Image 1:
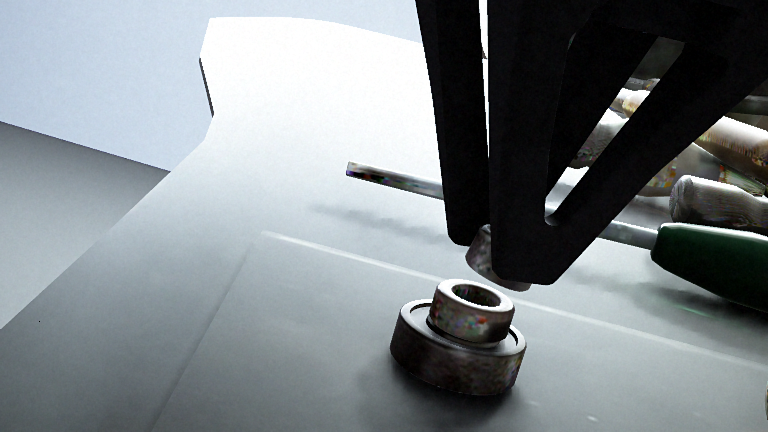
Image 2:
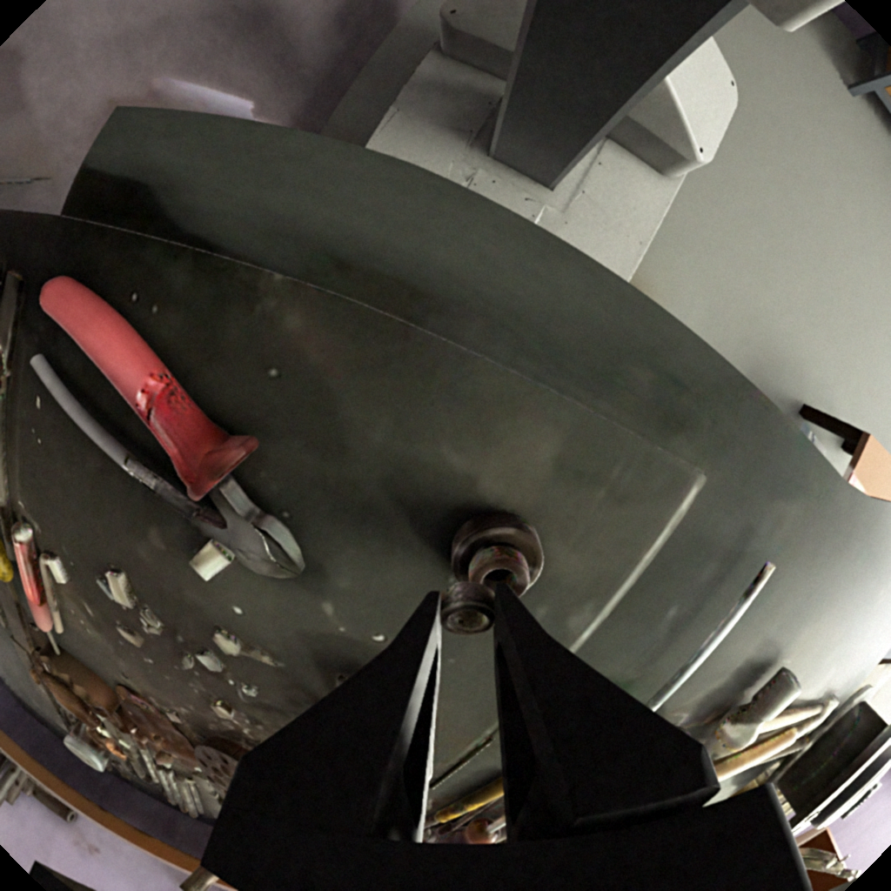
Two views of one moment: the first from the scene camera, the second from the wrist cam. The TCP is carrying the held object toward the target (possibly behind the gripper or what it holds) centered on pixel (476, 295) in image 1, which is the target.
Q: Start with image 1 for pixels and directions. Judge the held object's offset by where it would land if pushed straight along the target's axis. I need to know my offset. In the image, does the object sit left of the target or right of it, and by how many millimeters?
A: Right of it, 2.8 mm
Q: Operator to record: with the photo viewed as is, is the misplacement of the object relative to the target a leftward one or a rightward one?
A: Rightward
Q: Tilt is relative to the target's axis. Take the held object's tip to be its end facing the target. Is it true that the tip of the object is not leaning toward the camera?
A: No
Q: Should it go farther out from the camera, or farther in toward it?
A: Farther out from the camera, 10.4 mm.
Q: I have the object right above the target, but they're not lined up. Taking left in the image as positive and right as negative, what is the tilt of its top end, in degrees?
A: -10°
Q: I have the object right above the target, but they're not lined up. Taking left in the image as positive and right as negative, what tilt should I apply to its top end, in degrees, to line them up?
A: 10°
